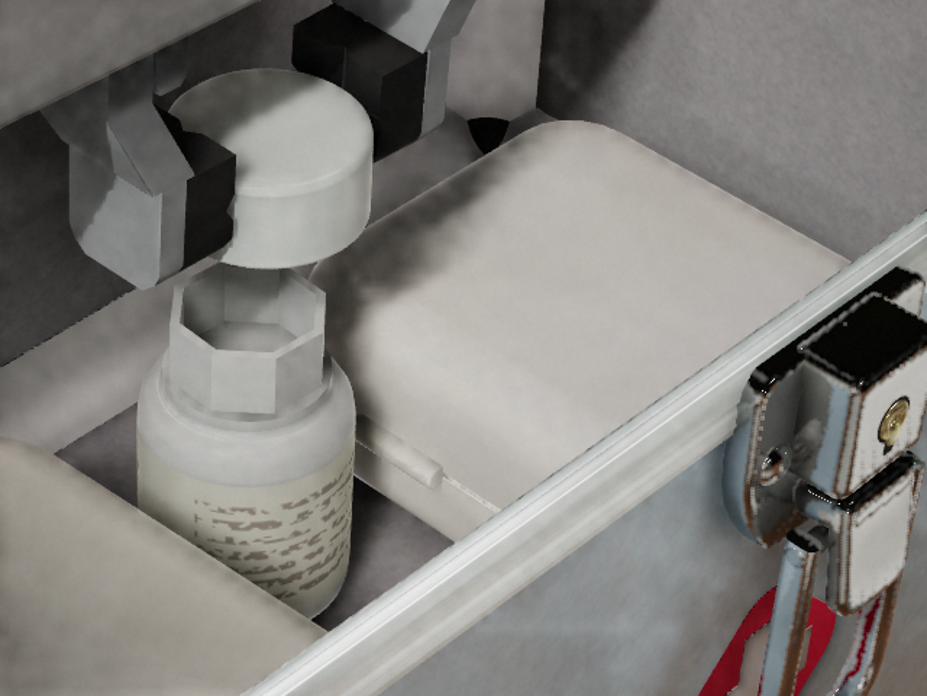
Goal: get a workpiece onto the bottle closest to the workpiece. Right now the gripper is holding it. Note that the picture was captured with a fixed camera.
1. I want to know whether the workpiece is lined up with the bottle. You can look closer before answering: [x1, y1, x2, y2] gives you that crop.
[90, 70, 500, 480]
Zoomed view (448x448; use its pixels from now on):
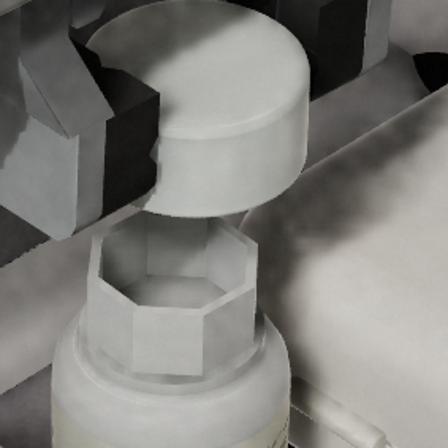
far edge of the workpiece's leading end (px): (194, 83)
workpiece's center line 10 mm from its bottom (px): (194, 87)
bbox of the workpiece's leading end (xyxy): [80, 83, 306, 219]
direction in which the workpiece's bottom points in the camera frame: [-0.05, 0.77, 0.63]
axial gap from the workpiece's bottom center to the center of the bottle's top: 22.9 mm
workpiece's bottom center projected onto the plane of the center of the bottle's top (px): (190, 285)
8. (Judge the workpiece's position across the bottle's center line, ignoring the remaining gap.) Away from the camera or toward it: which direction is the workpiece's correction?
Away from the camera.
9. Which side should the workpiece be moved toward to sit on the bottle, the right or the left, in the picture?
left
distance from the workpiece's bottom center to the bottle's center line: 5.7 mm
